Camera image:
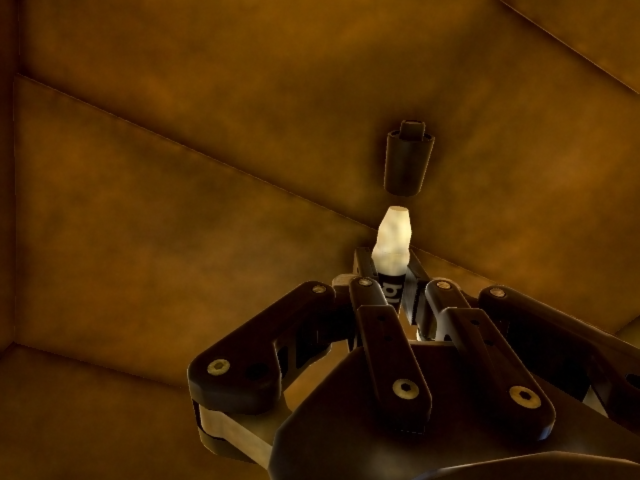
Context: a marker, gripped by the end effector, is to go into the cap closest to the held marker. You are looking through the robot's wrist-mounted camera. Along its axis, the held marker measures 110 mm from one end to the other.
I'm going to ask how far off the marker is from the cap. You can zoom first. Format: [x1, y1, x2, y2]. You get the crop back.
[320, 170, 470, 320]
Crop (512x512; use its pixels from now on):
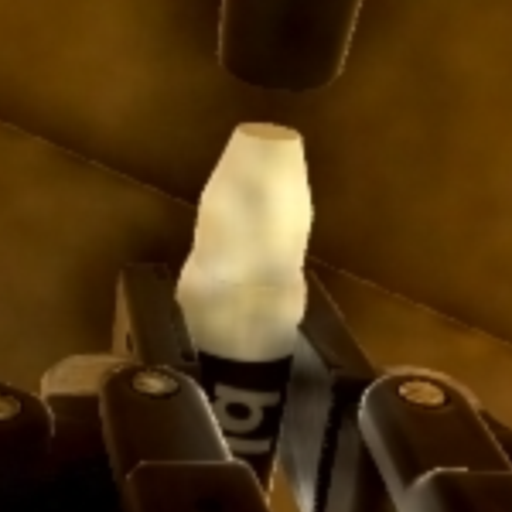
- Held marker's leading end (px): [268, 131]
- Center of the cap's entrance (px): [278, 64]
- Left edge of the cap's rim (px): [220, 55]
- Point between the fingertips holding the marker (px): [208, 323]
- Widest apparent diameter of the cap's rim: 118 px
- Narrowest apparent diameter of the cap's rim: 44 px
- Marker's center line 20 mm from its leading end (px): [244, 274]
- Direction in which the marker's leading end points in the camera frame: [0.08, -0.93, -0.37]
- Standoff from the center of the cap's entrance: 7.9 mm
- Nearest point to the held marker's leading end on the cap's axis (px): [268, 120]
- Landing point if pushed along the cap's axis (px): [278, 74]

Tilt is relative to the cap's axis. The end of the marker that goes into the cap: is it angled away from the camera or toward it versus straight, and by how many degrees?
Away from the camera, 11°

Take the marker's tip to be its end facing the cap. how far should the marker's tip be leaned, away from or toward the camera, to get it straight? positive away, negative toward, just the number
-11°

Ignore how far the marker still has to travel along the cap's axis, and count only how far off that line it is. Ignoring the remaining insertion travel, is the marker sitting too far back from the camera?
No.
